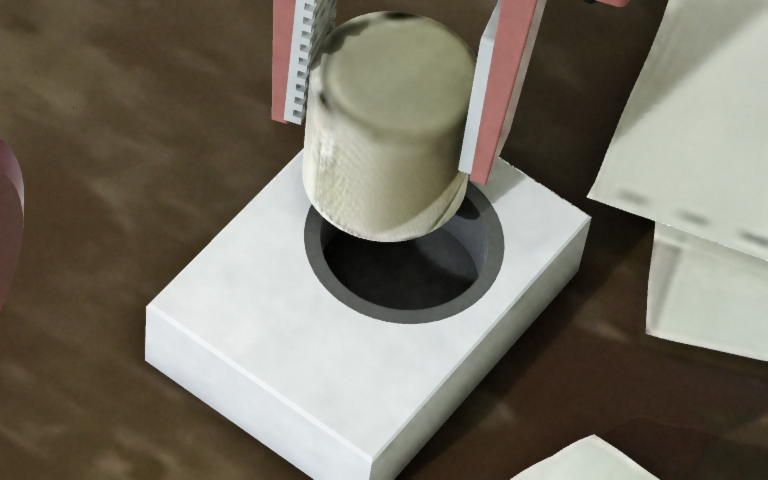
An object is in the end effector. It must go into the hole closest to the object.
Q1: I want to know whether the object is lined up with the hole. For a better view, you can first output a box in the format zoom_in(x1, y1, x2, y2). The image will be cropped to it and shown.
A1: zoom_in(190, 0, 620, 430)
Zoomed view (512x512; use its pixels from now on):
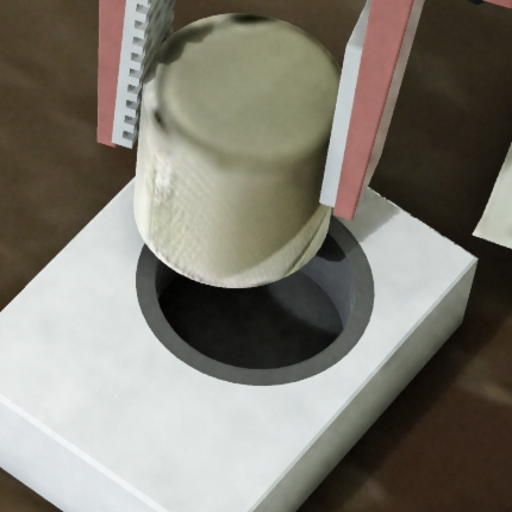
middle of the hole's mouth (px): [255, 284]
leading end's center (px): [231, 213]
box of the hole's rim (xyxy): [155, 202, 354, 369]
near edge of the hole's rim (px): [243, 368]
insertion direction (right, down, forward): [-0.08, 0.56, 0.82]
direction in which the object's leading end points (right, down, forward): [-0.07, 0.60, 0.80]
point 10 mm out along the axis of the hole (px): [260, 255]
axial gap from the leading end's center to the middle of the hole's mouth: 5.6 mm
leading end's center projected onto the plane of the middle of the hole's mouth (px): [229, 230]
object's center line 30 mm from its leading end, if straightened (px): [245, 119]
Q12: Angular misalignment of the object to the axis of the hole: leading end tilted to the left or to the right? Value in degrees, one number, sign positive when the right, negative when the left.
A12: 1
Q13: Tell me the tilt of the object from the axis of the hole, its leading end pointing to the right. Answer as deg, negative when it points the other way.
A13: 1
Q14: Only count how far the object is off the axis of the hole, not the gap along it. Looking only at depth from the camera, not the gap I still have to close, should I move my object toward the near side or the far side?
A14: Toward the near side.
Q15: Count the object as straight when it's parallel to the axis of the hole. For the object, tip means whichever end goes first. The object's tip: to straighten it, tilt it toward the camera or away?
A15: Away, by 3°.
